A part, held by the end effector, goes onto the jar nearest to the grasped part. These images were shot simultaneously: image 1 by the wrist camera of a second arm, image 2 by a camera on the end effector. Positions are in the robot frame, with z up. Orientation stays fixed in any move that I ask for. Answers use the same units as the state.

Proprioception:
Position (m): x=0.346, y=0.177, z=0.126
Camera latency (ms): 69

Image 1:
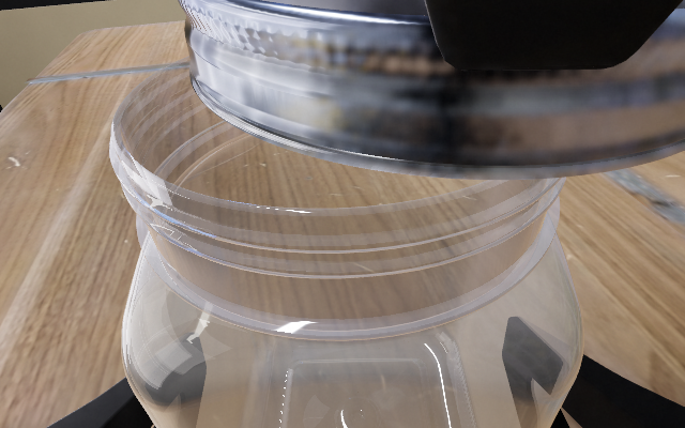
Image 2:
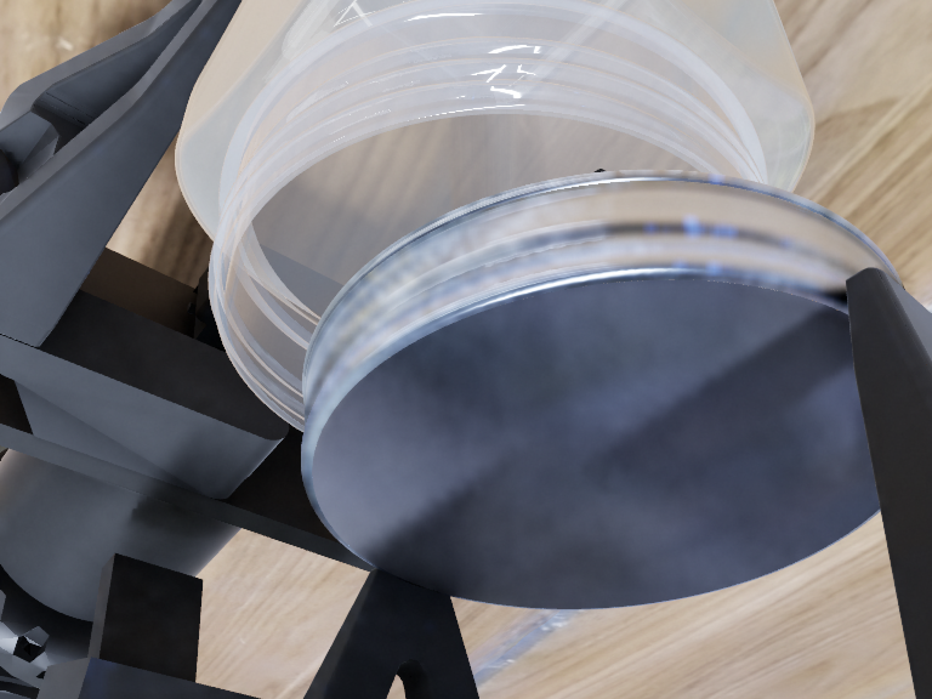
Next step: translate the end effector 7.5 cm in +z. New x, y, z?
x=0.346, y=0.177, z=0.201
